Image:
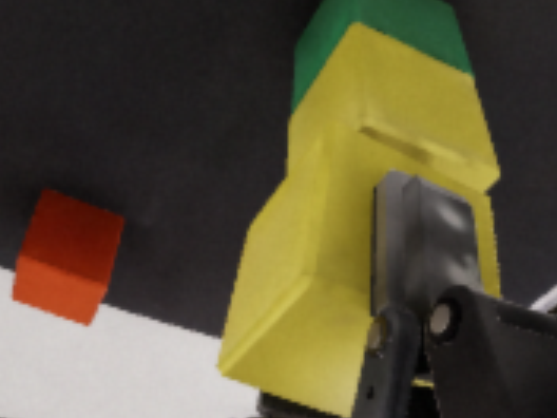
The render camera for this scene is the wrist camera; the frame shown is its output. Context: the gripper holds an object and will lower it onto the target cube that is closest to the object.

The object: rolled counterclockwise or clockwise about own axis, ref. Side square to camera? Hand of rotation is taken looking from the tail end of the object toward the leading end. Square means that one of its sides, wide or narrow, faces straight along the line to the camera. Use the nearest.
clockwise
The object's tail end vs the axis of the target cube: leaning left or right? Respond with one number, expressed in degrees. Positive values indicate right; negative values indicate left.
-6
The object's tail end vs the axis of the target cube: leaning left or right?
left
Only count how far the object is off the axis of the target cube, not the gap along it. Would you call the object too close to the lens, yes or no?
Yes
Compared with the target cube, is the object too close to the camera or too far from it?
Too close
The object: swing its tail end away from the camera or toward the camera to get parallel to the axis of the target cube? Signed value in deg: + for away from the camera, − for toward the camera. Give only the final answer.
4
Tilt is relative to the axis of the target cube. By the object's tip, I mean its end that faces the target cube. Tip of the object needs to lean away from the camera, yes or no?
No
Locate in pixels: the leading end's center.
(366, 212)
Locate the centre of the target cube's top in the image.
(391, 202)
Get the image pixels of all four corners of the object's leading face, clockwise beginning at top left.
(332, 113), (492, 194), (392, 286), (249, 225)
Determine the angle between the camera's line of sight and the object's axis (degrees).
47
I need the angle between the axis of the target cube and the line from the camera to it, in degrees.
49
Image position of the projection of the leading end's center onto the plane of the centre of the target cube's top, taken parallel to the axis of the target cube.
(364, 179)
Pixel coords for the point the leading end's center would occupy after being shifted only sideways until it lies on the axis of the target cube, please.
(394, 234)
